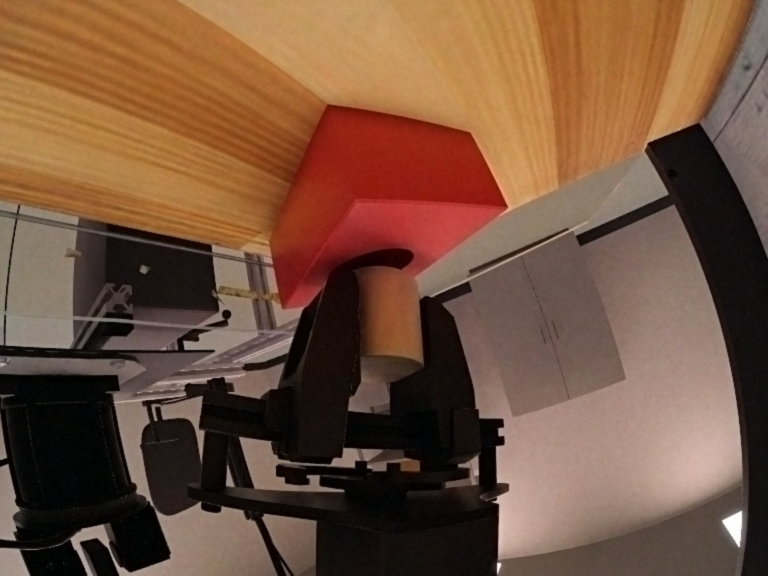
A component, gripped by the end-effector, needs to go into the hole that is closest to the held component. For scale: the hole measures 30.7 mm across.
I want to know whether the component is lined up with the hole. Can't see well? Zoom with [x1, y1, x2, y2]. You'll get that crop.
[290, 180, 490, 380]
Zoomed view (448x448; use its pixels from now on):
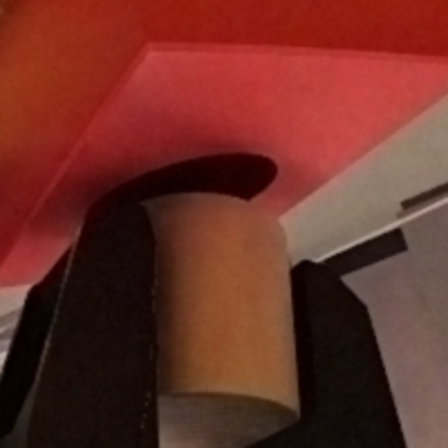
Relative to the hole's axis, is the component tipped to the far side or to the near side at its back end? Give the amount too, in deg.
Near side, 17°
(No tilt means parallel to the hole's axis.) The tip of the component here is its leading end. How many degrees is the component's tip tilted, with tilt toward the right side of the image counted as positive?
14°
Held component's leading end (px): (194, 243)
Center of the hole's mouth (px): (181, 198)
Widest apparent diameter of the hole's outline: 200 px
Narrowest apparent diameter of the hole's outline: 64 px
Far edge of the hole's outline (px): (189, 225)
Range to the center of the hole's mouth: 11.7 cm
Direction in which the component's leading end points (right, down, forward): [-0.02, -0.85, 0.52]
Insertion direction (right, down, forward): [-0.28, -0.93, 0.25]
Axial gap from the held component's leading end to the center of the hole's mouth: 7 mm
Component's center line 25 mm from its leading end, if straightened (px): (241, 400)
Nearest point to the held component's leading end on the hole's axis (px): (193, 239)
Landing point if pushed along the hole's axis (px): (182, 203)
